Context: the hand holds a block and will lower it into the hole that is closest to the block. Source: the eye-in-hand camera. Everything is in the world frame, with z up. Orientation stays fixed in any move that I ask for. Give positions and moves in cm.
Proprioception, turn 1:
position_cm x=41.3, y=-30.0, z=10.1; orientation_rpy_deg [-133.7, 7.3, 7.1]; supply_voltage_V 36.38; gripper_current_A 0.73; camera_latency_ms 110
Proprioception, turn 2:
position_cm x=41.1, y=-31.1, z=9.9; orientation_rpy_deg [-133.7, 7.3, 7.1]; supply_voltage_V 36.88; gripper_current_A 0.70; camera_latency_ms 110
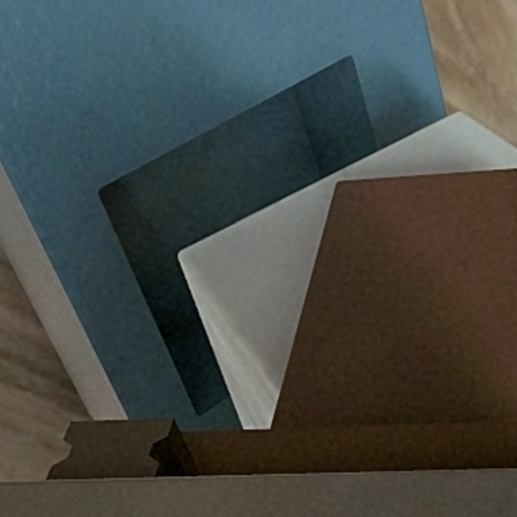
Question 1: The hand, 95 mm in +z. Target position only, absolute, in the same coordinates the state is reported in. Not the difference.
x=41.1, y=-31.1, z=19.4
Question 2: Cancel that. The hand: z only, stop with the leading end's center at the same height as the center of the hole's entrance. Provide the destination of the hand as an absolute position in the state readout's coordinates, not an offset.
x=41.1, y=-31.1, z=6.9
